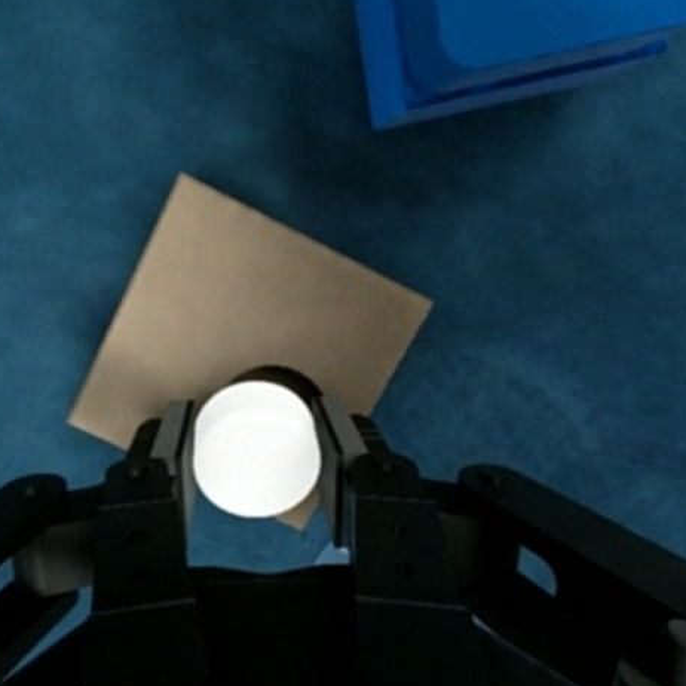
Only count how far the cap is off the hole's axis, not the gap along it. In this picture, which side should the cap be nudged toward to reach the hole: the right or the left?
It should be nudged toward the right.
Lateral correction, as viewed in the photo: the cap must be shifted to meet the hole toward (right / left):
Right
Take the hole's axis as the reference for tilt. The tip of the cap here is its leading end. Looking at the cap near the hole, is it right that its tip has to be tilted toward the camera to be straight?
No
